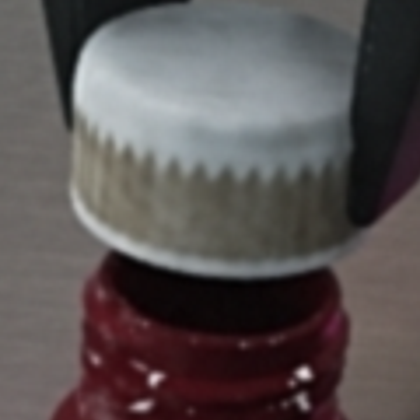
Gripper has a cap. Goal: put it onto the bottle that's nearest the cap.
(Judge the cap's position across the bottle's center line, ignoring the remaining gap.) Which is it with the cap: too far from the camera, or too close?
Too far from the camera, 5 mm.
